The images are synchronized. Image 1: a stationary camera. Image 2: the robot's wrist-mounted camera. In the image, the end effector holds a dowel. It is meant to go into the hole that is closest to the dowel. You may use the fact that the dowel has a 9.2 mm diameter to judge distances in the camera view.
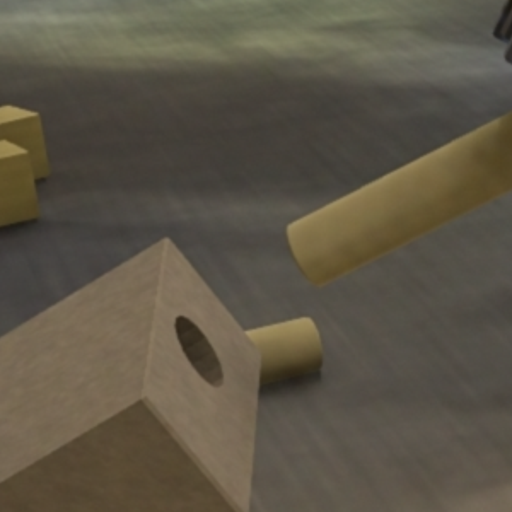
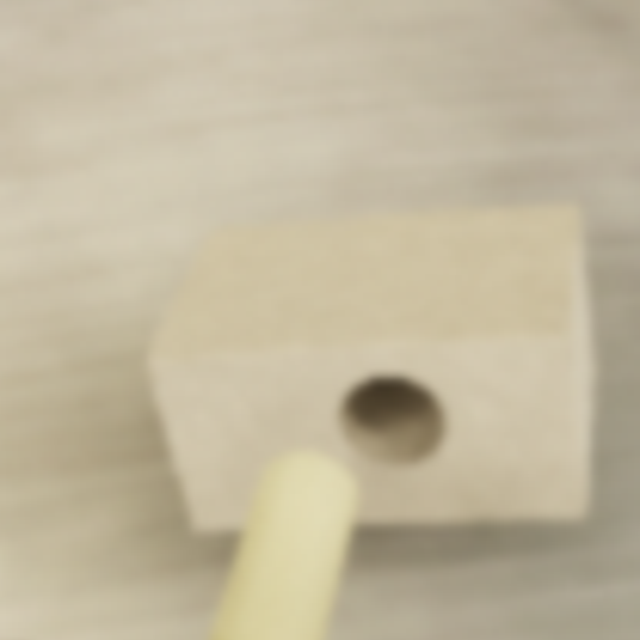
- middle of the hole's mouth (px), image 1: [199, 351]
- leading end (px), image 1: [302, 256]
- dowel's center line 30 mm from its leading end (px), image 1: [499, 157]
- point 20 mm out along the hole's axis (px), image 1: [320, 279]
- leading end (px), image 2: [309, 488]
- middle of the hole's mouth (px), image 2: [392, 421]
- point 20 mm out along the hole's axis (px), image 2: [368, 528]
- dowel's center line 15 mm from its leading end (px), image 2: [280, 591]
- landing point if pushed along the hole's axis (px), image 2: [341, 375]
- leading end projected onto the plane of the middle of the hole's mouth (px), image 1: [171, 335]
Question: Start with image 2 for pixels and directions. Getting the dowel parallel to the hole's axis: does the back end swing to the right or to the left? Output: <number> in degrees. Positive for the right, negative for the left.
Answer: 0
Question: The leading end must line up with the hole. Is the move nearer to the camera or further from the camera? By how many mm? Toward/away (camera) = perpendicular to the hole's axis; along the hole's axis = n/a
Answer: further, 4.1 mm
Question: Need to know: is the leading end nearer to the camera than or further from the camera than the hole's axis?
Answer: nearer
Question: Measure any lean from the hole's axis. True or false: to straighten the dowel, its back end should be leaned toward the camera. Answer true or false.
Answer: true
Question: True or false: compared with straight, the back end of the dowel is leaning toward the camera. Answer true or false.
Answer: false
